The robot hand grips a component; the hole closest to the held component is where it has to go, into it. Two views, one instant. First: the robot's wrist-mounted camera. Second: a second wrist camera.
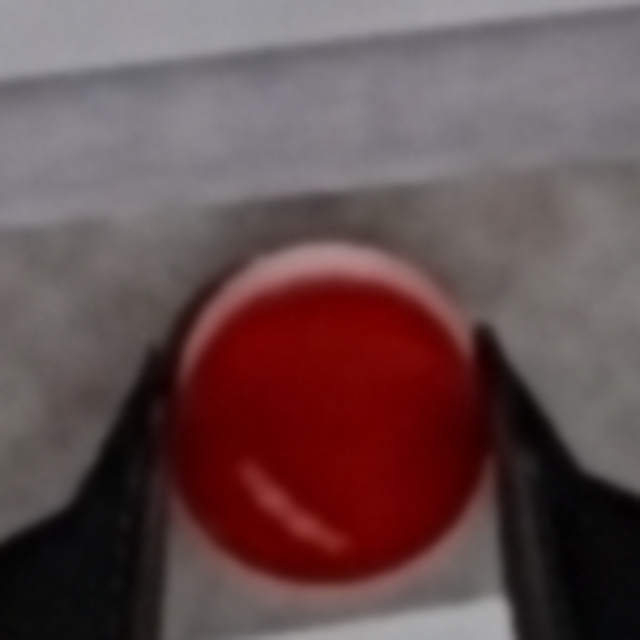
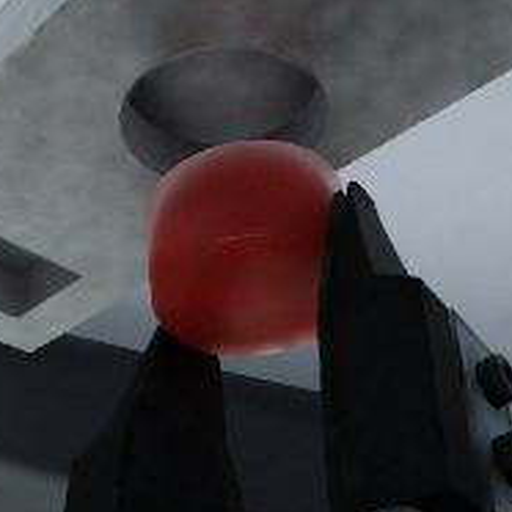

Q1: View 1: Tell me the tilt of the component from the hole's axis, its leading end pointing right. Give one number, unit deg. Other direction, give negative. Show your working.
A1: Leading end at (328, 380)
10 mm back along its center line: (330, 420)
If it were straight, that would be at (340, 420)
The difference has a component of 9.5 px left
At about 9.97 px/mm, that's 9.5 / 9.97 = 1.0 mm
Its back end leans asin(1.0 / 10) = 6° that way, so its leading end points right
=> +6
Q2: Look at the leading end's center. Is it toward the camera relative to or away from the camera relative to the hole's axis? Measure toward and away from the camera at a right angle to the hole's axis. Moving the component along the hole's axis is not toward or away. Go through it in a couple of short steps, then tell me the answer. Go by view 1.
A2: View 1: leading end at (328, 380), hole at (298, 383)
View 2: leading end at (244, 212), hole at (224, 122)
Let g be the gap along the axis, d the offset away from view 1's camera, and s the offset to the right in view 1
s ≈ 3.3 mm
In view 1 it looks 0.5 mm out along the axis: 0.42 g + 0.91 d - 0.02 s = 0.5
In view 2 it looks 14.0 mm out along the axis: 0.73 g - 0.44 d + 0.52 s = 14.0
Solving: g = 13.5 mm, d = -5.6 mm
=> toward
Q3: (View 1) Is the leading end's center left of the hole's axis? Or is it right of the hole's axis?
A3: right
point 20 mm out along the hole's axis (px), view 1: (317, 461)
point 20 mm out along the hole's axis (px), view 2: (231, 224)
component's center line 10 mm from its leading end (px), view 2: (254, 263)
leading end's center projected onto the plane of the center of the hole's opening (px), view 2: (239, 146)
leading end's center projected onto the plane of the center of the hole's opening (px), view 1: (314, 333)
